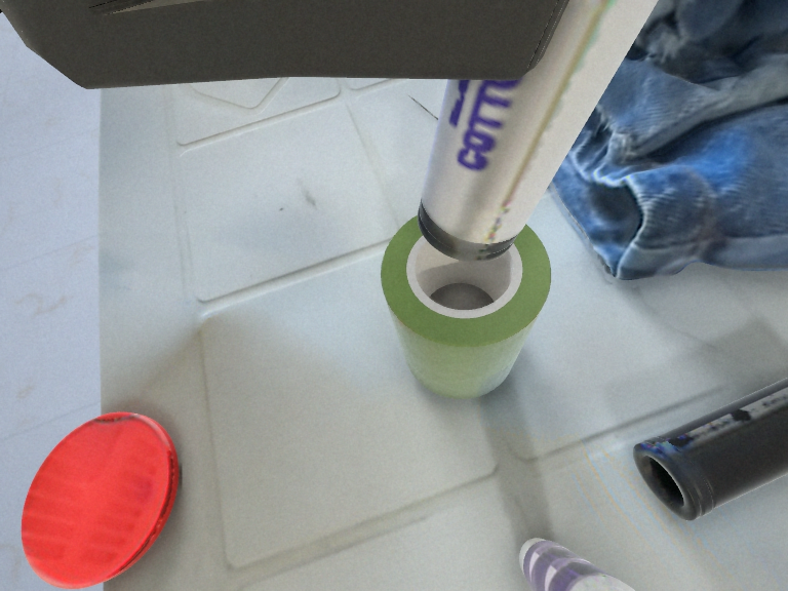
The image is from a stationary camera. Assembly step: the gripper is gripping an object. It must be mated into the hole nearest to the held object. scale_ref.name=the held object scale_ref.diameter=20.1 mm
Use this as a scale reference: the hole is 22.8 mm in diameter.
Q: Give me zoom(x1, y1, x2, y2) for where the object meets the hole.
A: zoom(190, 20, 590, 420)
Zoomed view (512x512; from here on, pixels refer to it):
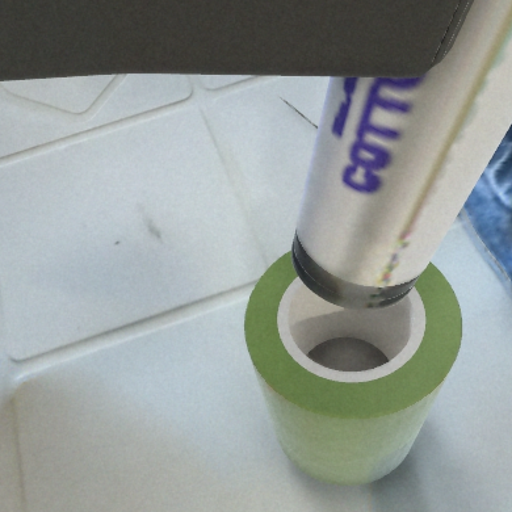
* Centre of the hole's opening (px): (349, 315)
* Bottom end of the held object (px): (353, 261)
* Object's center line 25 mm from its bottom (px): (414, 107)
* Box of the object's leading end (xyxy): [290, 217, 414, 312]
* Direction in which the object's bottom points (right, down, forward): [-0.12, 0.53, 0.84]
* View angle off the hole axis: 32°
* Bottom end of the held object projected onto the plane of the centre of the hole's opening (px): (349, 314)
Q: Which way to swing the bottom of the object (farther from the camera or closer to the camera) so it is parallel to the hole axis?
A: Farther
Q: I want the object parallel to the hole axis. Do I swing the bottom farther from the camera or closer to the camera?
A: Farther
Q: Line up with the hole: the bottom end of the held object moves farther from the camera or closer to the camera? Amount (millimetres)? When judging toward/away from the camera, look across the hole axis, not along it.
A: Closer, 0.2 mm
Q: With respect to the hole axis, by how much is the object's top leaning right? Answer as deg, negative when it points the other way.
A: 13
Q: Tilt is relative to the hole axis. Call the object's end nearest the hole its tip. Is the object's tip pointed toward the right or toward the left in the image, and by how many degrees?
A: Toward the left, 13°
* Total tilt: 15°
